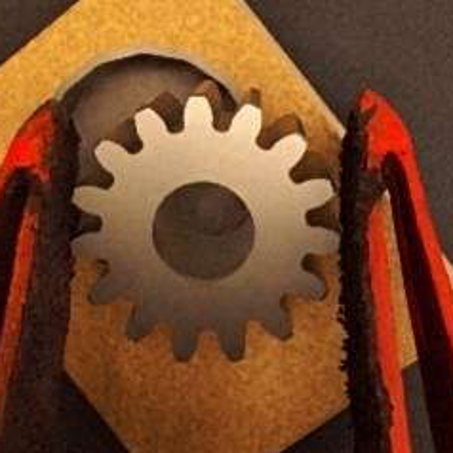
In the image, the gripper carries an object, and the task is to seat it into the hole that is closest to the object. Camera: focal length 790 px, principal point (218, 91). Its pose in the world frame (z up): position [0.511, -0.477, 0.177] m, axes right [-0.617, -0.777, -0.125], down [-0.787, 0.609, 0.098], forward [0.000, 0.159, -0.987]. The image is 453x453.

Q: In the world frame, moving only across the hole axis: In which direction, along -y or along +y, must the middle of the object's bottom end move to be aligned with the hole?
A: +y
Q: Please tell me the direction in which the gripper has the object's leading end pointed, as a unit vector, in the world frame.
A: [0.04, 0.05, -1.00]
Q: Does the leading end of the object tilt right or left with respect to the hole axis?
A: Left
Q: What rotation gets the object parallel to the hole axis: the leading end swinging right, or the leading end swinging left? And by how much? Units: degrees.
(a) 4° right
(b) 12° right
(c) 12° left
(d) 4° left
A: a
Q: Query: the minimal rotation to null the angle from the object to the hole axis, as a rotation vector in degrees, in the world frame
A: [-3, 2, 0]
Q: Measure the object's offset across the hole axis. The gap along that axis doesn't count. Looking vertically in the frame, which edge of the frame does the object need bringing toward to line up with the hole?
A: The top edge
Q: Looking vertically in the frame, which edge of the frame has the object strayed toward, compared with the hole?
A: The bottom edge
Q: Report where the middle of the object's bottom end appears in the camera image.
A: (214, 194)
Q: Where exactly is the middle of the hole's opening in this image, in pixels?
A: (148, 162)
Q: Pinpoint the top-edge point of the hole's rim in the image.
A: (147, 53)
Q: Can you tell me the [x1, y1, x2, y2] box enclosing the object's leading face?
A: [101, 80, 328, 304]
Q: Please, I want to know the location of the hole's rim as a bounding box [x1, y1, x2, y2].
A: [44, 54, 257, 266]
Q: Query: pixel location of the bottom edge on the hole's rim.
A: (149, 268)
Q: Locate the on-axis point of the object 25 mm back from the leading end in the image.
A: (203, 231)
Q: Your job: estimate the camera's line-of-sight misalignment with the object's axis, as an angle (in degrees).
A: 13°
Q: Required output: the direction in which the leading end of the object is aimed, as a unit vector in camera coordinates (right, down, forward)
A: [0.06, -0.09, 0.99]
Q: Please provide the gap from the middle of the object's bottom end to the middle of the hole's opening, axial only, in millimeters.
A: 10.9 mm
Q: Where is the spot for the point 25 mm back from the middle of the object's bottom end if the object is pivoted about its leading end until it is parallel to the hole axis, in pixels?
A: (192, 232)
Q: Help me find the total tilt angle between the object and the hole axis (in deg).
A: 4°
